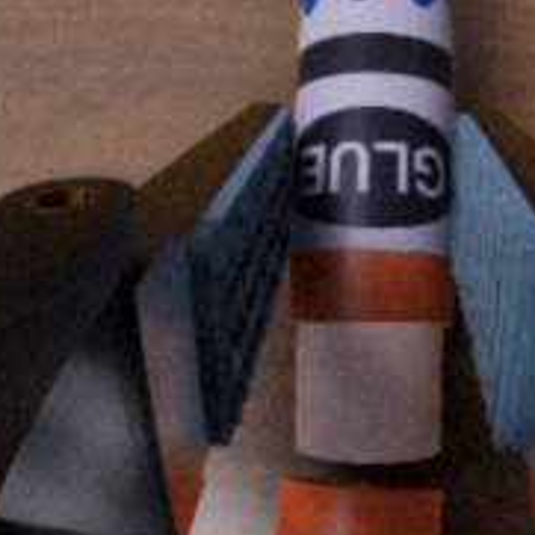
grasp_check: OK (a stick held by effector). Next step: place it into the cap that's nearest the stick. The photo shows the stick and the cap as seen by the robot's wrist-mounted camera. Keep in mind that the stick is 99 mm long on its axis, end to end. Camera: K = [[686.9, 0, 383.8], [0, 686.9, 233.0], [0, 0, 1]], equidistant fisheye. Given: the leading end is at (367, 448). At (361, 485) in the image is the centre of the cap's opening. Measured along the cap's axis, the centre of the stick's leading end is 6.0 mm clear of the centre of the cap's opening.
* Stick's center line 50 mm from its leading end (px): (374, 139)
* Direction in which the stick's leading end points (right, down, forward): [-0.02, 0.99, -0.13]
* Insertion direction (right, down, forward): [-0.09, 0.94, -0.32]
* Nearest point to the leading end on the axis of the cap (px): (365, 448)
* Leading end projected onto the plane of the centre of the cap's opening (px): (364, 486)

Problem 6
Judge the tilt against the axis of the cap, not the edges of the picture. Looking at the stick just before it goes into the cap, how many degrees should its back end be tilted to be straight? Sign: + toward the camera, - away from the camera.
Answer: -11.4°

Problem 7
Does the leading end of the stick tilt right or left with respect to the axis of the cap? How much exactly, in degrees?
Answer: Right, 4.1°

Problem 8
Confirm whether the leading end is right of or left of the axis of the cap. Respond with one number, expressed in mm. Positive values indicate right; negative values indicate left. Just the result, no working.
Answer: 0.4
